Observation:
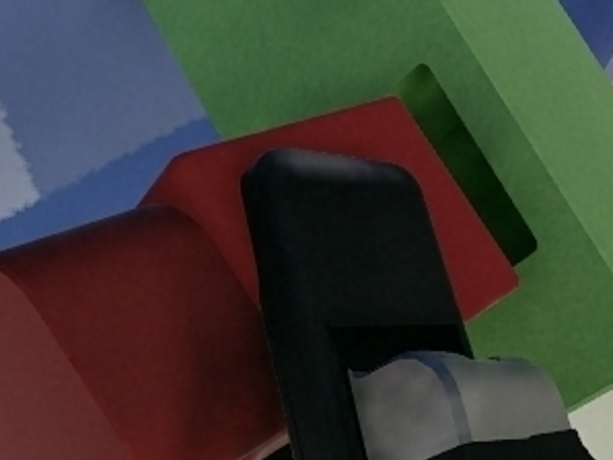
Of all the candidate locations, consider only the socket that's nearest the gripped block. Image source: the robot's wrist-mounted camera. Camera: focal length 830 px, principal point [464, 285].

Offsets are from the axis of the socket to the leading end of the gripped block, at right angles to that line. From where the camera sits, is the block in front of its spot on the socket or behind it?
in front

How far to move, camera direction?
1.0 mm away from the camera.

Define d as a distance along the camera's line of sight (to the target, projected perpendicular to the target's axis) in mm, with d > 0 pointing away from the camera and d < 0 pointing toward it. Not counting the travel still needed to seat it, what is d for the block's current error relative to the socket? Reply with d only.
-1.0

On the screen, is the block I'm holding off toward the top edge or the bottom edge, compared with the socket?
bottom

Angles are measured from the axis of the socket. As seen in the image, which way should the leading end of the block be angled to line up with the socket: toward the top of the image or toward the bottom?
bottom

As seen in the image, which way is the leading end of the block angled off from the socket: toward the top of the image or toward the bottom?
top

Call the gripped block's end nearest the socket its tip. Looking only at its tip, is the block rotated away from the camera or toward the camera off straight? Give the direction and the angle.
Toward the camera, 7.8°
